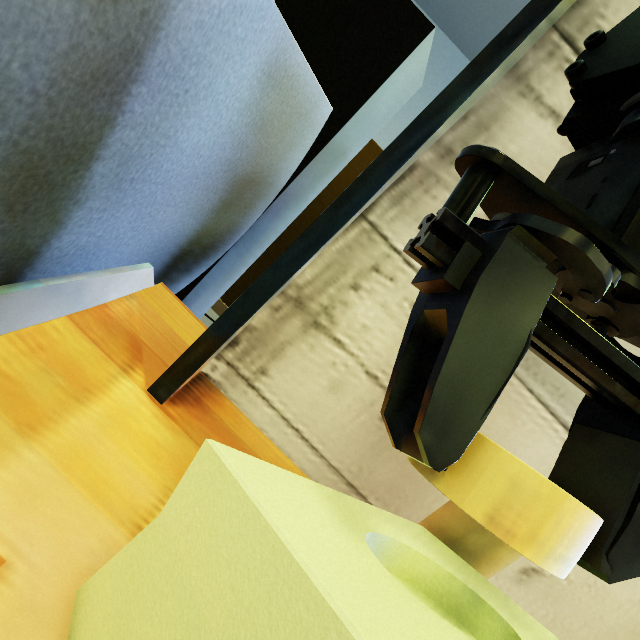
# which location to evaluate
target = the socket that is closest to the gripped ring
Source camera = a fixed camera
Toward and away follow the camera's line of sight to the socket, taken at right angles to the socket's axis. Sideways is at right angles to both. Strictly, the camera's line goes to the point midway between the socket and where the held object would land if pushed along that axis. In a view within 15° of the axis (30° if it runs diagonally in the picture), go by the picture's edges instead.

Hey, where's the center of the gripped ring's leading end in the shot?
(479, 511)

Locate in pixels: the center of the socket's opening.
(441, 587)

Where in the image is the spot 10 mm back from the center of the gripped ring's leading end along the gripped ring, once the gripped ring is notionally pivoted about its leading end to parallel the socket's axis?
(499, 473)

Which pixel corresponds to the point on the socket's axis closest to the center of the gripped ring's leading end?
(481, 511)

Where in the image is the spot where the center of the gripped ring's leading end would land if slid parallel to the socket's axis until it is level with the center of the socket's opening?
(437, 590)

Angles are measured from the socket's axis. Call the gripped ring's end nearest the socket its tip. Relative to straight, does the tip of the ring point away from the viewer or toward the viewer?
away

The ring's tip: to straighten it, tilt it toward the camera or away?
Toward, by 2°.

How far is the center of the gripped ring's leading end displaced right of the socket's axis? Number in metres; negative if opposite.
-0.0004

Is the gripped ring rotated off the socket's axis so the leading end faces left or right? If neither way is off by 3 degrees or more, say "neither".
Left

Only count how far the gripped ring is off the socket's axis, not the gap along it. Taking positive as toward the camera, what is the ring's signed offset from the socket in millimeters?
+5.2 mm

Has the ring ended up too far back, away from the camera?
No

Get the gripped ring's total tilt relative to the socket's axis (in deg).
6 degrees
